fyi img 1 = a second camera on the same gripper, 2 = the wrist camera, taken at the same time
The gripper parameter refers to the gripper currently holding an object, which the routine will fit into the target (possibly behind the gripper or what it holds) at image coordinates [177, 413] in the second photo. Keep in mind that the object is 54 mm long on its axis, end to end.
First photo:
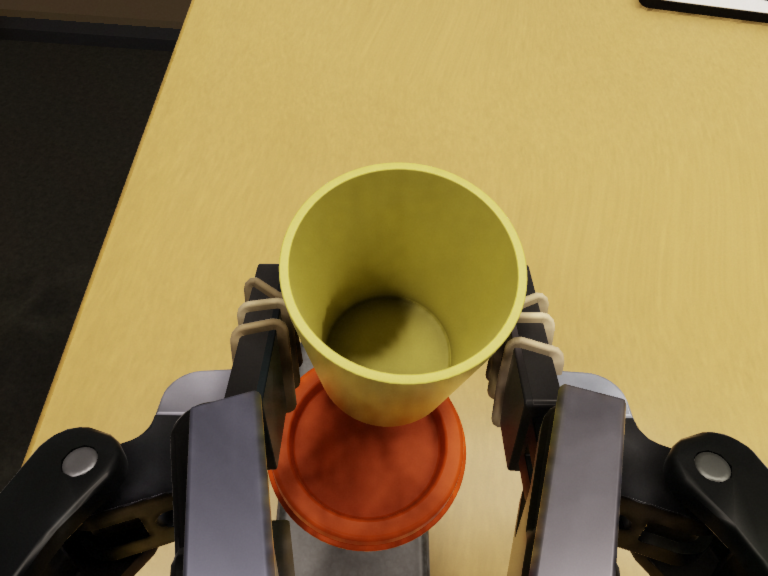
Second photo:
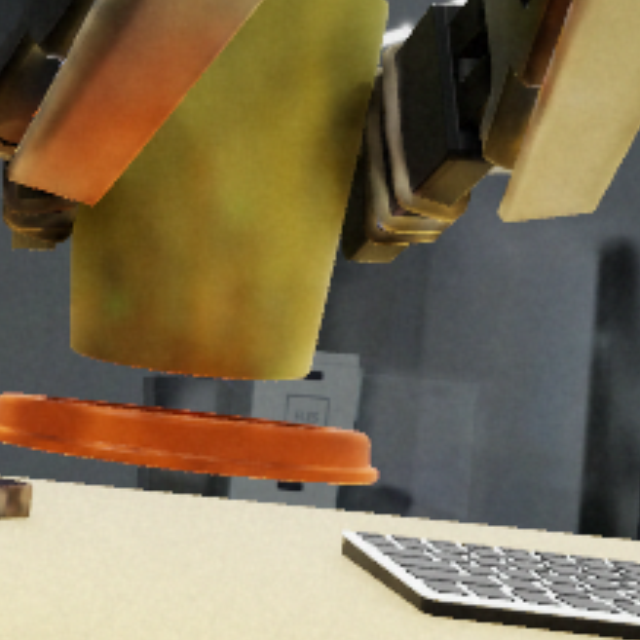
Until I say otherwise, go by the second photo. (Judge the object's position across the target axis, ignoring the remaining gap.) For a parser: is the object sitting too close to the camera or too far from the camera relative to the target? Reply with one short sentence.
It is too far from the camera.
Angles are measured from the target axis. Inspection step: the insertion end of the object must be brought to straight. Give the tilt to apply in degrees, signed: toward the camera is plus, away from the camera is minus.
8°
